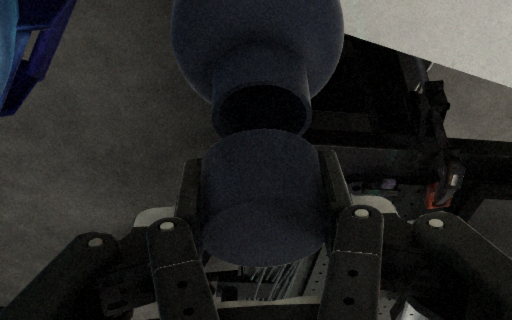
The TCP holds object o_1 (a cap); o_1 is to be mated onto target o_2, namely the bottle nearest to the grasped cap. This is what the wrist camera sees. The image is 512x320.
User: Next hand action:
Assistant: Shift the cap 1.4 mm right and 6.7 mm toward the camera. Then guide it straight on.
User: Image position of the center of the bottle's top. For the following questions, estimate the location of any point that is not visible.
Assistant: (262, 118)
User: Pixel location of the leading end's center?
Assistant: (260, 168)
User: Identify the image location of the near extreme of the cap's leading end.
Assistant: (258, 127)
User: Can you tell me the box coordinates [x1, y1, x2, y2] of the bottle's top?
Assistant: [211, 80, 311, 150]
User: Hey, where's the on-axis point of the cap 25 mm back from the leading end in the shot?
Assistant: (264, 228)
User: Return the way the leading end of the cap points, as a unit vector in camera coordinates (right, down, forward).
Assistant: [-0.05, -0.77, 0.63]
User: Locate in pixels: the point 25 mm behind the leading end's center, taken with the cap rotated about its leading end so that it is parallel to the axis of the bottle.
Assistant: (263, 228)
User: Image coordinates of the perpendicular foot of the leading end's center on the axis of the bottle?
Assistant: (263, 155)
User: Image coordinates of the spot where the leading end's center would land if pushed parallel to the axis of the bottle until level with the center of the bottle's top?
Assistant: (258, 130)
